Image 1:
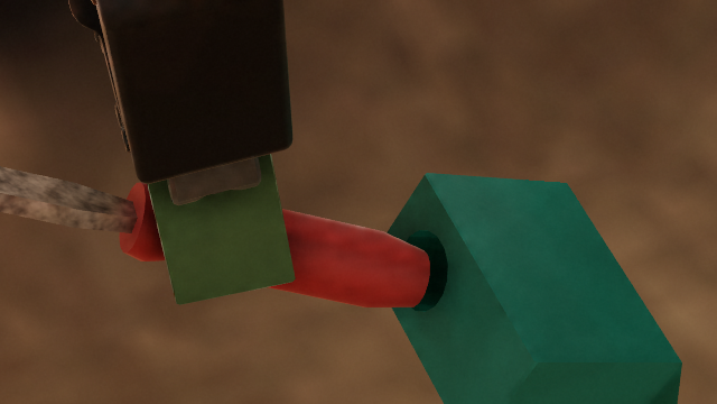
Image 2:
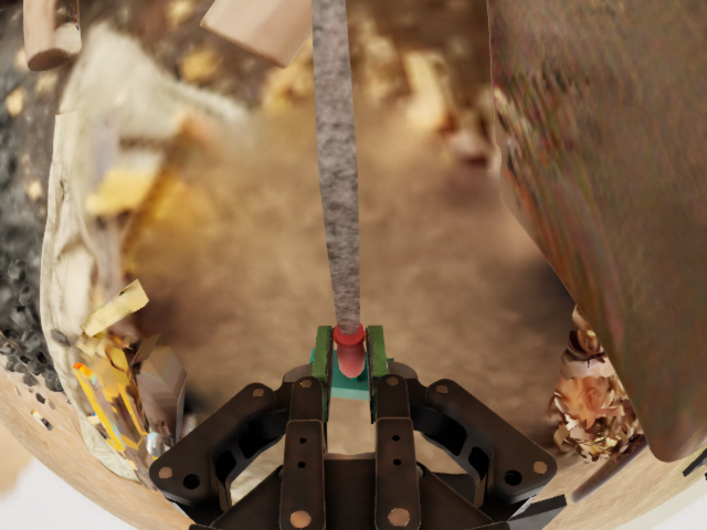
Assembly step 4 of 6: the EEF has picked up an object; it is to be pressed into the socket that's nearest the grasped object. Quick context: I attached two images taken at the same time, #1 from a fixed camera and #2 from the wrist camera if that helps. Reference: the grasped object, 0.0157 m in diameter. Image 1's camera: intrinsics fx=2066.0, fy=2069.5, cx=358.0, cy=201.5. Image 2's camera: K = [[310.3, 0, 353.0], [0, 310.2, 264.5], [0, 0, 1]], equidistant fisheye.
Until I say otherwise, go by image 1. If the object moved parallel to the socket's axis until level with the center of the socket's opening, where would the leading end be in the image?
[432, 279]
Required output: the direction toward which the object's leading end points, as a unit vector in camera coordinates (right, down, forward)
[0.89, 0.20, 0.40]
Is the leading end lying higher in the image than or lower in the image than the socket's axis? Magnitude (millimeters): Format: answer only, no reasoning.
1.6 mm lower
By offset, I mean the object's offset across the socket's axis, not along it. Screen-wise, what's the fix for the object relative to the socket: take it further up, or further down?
Take it further up on the screen.
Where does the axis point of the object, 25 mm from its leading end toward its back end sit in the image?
[305, 254]
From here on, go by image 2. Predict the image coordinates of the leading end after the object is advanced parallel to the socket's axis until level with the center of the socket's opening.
[353, 371]
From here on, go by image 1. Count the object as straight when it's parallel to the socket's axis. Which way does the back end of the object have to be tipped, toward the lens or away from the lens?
Toward the lens
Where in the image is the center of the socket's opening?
[422, 270]
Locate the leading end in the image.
[416, 278]
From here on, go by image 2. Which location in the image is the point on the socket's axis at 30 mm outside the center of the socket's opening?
[345, 355]
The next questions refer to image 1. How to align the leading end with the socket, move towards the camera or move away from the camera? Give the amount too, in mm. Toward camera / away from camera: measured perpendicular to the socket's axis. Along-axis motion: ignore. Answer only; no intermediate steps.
3.6 mm away
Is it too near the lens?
Yes
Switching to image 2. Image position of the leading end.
[352, 369]
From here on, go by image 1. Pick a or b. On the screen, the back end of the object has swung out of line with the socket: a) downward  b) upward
b
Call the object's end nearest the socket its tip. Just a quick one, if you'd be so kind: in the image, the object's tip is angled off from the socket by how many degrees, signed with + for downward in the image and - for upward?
+9°
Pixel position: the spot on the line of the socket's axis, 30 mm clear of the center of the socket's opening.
[303, 266]
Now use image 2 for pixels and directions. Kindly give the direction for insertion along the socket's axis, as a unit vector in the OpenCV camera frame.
[0.28, 0.57, 0.77]
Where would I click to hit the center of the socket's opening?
[359, 369]
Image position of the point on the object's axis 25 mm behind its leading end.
[351, 356]
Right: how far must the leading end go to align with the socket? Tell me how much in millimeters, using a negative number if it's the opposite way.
3.8
